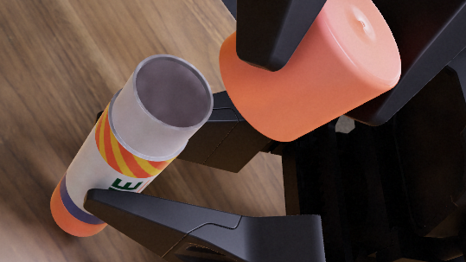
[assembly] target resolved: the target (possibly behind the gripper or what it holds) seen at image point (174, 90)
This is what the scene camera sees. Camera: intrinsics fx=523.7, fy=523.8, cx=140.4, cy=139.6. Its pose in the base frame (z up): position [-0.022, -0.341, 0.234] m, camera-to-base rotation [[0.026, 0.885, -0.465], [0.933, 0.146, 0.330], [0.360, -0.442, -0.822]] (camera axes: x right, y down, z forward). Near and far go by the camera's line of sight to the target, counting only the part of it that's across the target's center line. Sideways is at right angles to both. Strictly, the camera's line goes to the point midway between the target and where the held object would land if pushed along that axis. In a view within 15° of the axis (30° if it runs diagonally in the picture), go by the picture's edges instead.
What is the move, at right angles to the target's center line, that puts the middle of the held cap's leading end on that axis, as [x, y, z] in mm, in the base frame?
[-14.6, -8.3, 0.0]

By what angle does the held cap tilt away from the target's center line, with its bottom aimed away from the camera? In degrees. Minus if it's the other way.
-9

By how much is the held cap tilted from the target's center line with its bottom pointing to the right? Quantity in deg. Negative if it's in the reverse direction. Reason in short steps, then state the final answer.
Bottom at (263, 86)
20 mm back along its center line: (339, 38)
If it were straight, that would be at (321, 31)
The difference has a component of 18.8 px to the right
At about 5.15 px/mm, that's 18.8 / 5.15 = 3.7 mm
Its top leans asin(3.7 / 20) = 11° that way, so its bottom points to the left
Answer: -11

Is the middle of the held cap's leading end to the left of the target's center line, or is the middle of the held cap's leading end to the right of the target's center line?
Right

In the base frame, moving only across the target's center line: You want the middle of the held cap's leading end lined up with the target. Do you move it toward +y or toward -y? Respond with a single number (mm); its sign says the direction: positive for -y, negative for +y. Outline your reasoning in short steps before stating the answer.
Move to the right ≈ -15.7 mm, along [0.63, 0.78, 0.00]
Move further from the camera ≈ 6.0 mm, along [-0.78, 0.63, 0.00]
y: -15.7 × 0.78 + 6.0 × 0.63 = -8.5 mm
Answer: 8.5

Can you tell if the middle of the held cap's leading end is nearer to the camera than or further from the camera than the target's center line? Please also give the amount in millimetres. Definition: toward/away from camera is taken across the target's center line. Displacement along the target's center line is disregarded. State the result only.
6.0 mm nearer

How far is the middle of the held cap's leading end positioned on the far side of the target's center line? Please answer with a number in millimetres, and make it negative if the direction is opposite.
-6.0

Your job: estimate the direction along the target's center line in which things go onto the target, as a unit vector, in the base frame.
[0.00, 0.00, -1.00]

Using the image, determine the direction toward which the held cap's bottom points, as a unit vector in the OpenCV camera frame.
[-0.58, 0.40, 0.71]

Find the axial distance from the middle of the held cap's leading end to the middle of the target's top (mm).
28.4

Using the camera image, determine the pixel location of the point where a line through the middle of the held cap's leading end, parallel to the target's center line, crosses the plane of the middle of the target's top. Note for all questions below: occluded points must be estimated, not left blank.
(205, 141)
